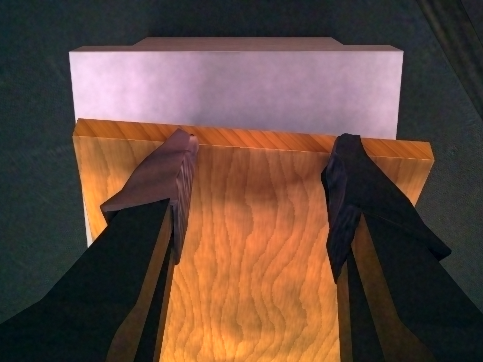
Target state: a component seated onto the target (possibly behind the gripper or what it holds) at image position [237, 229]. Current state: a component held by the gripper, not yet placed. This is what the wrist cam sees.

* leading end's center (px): (239, 269)
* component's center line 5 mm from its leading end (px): (239, 282)
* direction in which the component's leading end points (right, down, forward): [0.03, -0.72, 0.69]
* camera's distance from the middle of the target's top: 22.3 cm
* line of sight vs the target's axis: 24°
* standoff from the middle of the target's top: 31.4 mm
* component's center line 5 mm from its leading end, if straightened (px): (239, 276)
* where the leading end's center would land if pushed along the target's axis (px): (239, 231)
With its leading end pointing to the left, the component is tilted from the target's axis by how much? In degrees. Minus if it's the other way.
-1
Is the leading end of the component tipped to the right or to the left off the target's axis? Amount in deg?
right, 1°
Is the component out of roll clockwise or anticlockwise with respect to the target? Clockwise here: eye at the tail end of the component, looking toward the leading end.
clockwise
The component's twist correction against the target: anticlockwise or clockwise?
The twist correction is anticlockwise.
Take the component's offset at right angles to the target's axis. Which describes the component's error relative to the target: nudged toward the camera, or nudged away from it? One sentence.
It's nudged away from the camera.
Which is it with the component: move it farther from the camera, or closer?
Move it closer to the camera, 0.7 mm.
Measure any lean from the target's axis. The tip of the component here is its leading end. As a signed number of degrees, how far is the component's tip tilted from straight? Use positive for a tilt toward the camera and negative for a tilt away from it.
+28°
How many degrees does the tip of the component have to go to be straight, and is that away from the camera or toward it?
28°, away from the camera
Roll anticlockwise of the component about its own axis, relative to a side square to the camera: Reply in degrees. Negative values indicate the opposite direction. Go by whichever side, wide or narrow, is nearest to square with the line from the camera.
-3
